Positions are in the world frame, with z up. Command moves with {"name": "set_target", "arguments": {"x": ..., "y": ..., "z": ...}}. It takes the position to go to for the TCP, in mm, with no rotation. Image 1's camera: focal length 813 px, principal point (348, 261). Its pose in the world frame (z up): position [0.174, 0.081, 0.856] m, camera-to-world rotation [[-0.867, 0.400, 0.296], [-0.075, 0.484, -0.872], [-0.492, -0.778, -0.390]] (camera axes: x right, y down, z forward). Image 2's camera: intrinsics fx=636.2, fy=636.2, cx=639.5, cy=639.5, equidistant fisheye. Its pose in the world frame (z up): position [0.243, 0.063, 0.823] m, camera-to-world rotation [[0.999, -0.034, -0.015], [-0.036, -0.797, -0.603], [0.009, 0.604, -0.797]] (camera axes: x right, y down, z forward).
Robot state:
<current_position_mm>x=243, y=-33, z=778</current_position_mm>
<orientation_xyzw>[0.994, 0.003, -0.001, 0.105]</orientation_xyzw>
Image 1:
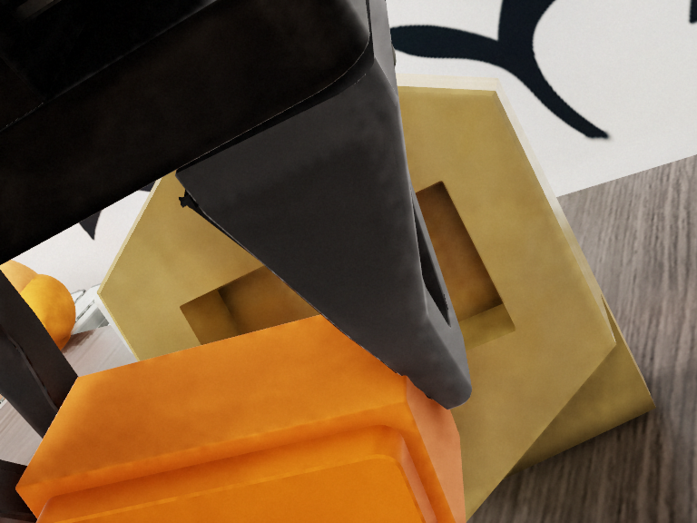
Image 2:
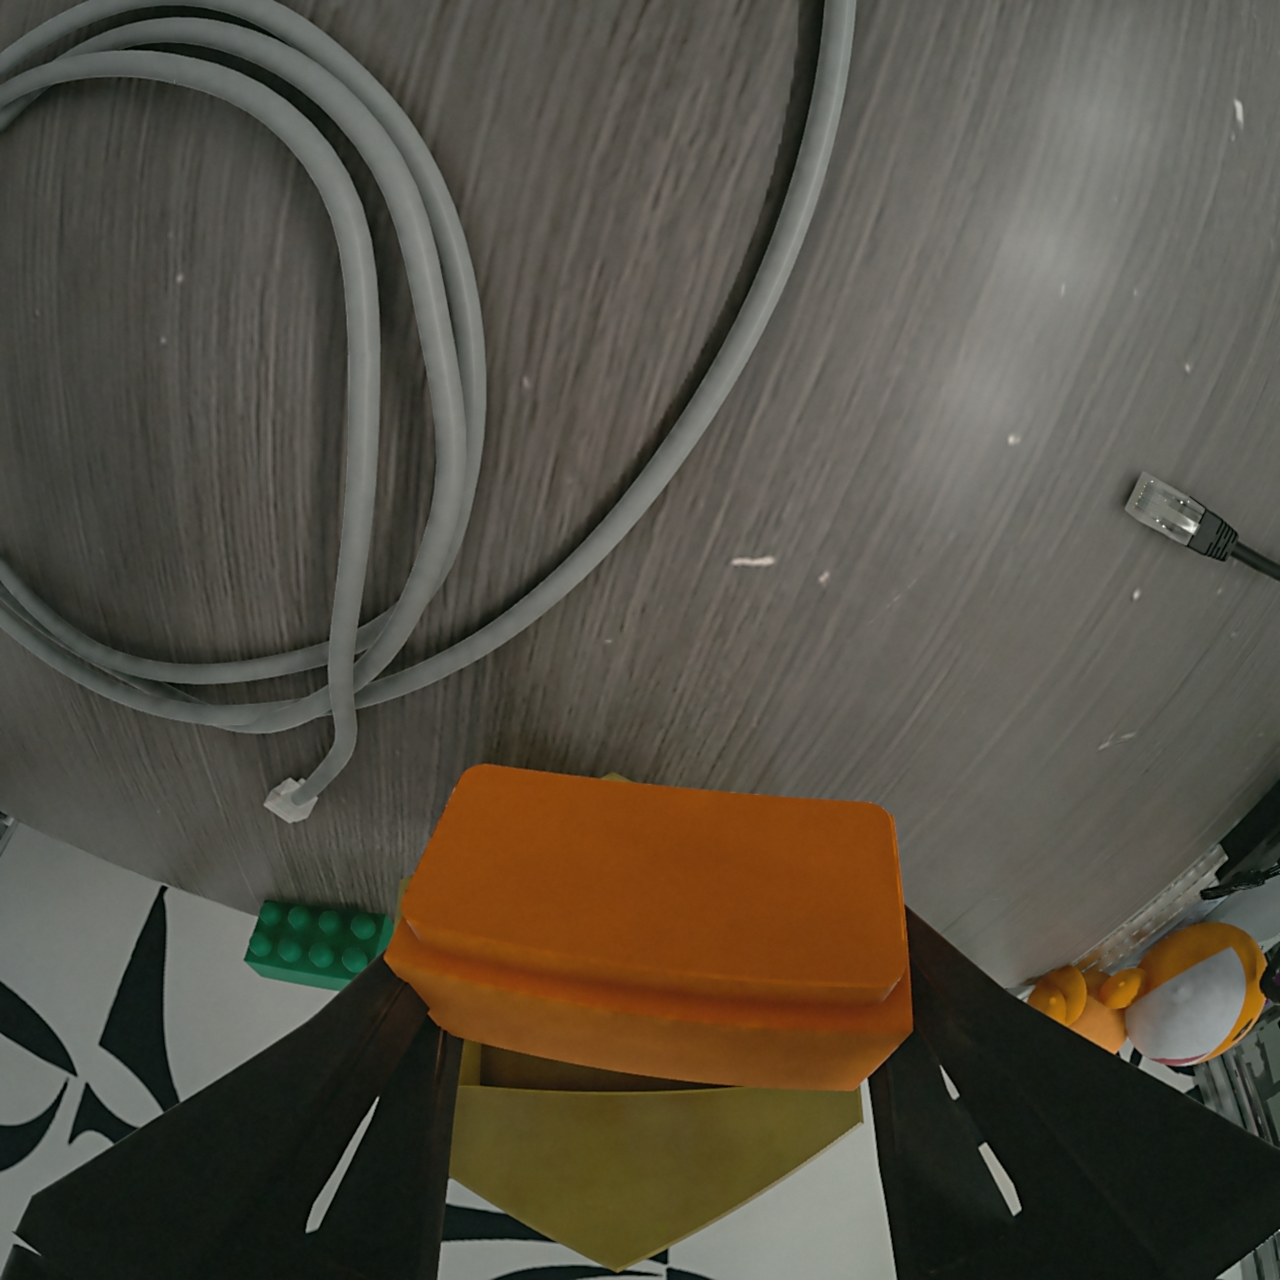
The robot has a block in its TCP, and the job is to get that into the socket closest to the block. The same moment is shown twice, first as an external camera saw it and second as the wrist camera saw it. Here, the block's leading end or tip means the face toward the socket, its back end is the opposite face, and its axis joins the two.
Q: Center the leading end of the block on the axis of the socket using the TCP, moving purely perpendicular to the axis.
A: {"name": "set_target", "arguments": {"x": 233, "y": -34, "z": 780}}
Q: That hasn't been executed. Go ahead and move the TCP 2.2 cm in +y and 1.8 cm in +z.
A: {"name": "set_target", "arguments": {"x": 243, "y": -11, "z": 796}}
